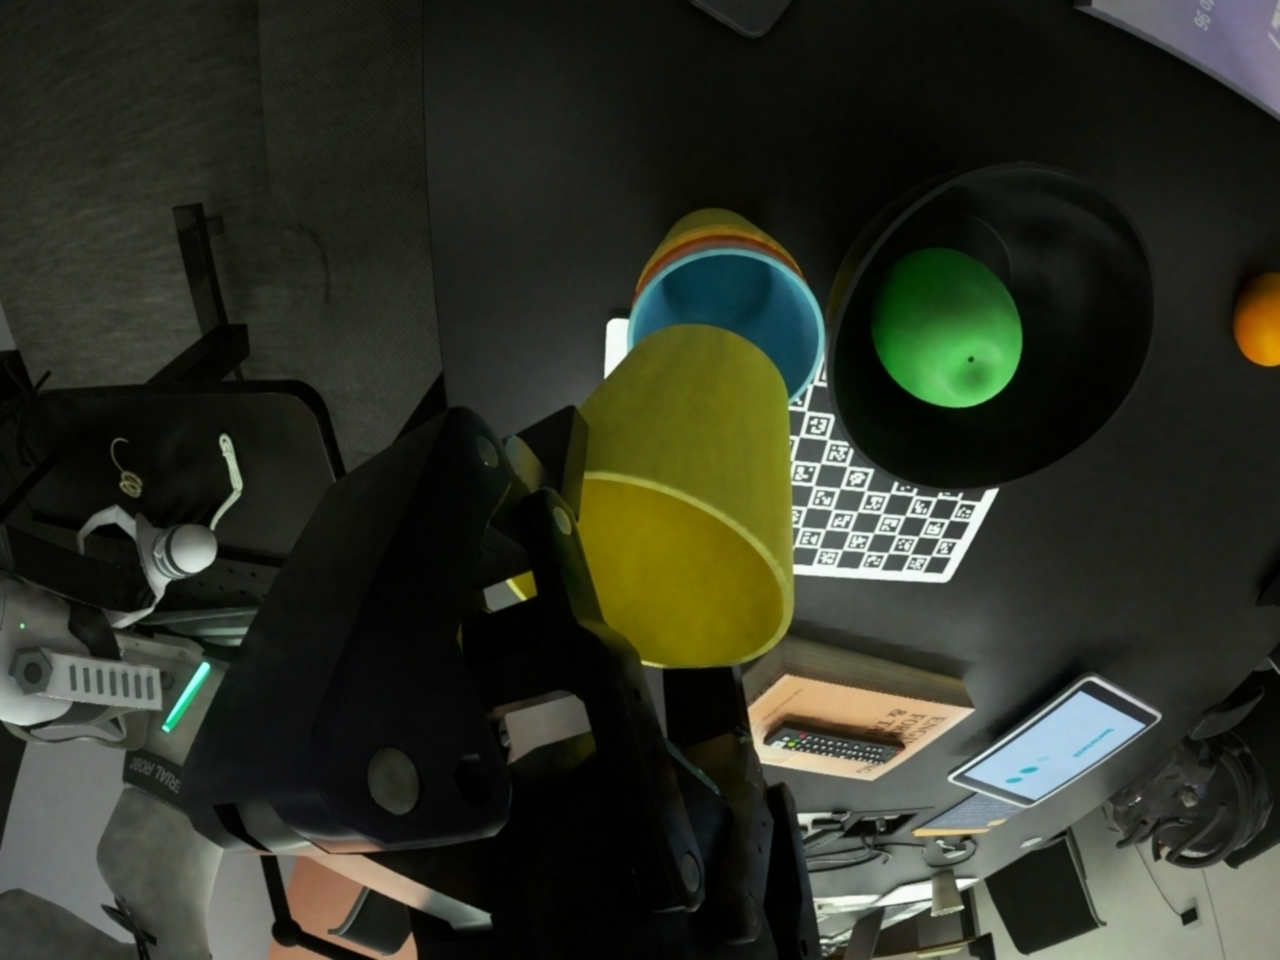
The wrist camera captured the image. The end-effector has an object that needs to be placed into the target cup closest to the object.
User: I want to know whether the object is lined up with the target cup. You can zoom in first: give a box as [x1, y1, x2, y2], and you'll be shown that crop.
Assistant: [430, 130, 910, 610]
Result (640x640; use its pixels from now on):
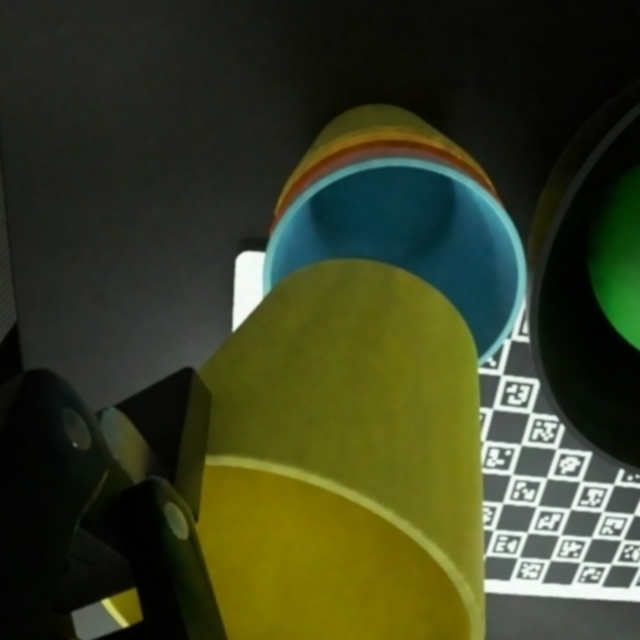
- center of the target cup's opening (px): [395, 285]
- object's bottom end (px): [364, 355]
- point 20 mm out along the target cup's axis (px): [400, 316]
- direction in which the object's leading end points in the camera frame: [0.29, -0.68, 0.68]
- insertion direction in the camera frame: [0.06, -0.62, 0.78]
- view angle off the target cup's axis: 25°
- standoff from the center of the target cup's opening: 38.1 mm
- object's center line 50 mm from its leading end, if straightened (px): [370, 481]
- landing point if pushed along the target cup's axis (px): [360, 290]

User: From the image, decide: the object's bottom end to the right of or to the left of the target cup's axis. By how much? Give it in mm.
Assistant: left, 10.4 mm

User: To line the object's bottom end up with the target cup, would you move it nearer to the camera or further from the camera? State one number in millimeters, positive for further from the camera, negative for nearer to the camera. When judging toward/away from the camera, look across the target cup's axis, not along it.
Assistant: -0.5

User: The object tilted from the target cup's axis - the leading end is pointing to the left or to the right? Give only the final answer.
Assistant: right

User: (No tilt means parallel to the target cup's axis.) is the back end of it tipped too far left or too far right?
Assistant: left

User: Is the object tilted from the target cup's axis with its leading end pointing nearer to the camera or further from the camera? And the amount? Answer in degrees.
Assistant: nearer, 5°

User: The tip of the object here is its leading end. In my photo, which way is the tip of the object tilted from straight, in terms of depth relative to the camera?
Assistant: Toward the camera
